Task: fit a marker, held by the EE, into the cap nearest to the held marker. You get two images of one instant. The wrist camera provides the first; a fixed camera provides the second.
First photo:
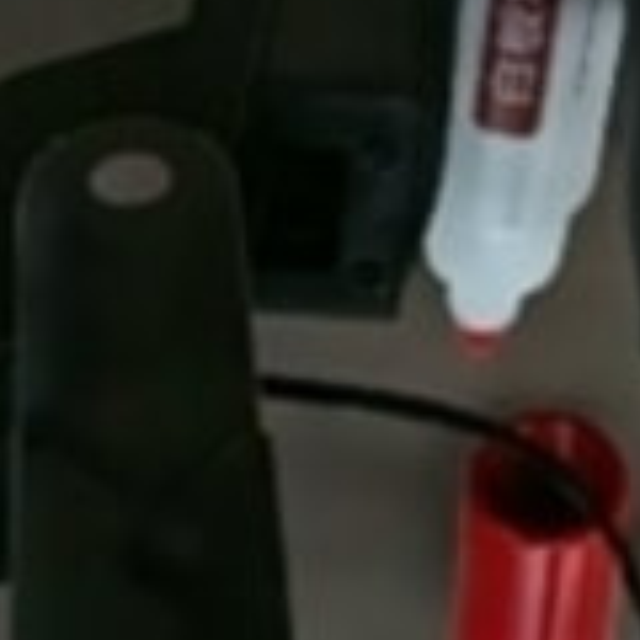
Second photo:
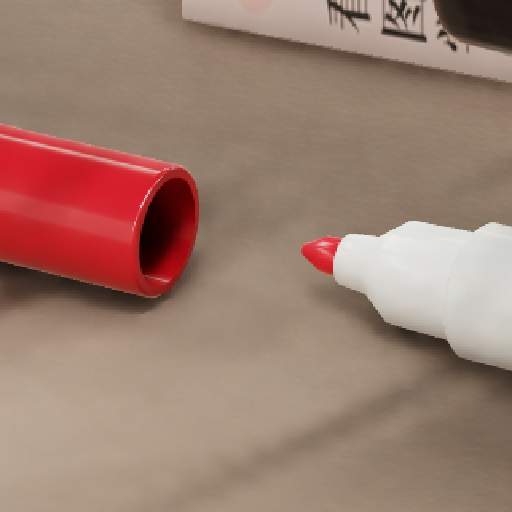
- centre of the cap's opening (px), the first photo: [547, 476]
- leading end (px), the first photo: [477, 346]
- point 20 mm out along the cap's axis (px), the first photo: [560, 332]
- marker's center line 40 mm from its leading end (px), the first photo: [525, 35]
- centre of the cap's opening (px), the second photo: [167, 232]
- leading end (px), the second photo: [305, 249]
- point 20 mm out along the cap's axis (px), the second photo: [311, 266]
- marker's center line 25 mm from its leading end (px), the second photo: [483, 291]
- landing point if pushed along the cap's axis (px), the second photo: [199, 224]
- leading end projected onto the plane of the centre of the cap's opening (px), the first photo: [469, 452]

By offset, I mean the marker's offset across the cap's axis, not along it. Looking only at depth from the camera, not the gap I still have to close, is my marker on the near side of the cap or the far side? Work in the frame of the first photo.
It's on the far side.

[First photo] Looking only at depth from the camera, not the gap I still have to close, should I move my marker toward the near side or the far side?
Toward the near side.

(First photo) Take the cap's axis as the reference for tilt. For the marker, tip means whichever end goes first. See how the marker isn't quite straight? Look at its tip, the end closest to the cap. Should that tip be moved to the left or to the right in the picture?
Right

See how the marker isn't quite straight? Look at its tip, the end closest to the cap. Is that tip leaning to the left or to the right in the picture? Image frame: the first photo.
Left

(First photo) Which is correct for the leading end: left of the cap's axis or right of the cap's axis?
left

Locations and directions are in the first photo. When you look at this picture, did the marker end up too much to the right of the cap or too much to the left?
left

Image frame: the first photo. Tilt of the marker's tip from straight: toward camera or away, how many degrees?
Away, 2°
